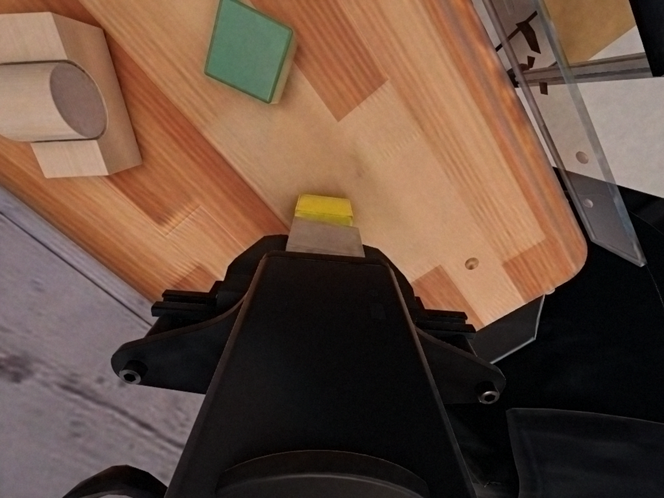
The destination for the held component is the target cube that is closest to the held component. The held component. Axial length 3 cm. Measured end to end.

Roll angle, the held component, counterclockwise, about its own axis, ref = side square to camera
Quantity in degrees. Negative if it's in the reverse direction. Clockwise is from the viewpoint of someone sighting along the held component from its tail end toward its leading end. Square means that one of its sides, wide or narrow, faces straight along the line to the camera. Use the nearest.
-8.4

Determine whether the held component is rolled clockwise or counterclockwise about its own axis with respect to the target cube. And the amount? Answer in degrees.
clockwise, 4.7°

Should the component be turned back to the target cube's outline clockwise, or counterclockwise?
counterclockwise

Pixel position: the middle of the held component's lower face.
[321, 249]

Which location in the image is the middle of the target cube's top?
[321, 239]

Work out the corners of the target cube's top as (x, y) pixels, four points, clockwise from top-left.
[294, 209], [353, 216], [345, 266], [290, 261]

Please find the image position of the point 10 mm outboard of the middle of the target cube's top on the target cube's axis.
[321, 248]

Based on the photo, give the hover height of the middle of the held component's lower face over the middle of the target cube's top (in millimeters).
11.7 mm

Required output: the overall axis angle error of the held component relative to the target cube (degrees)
1.4°
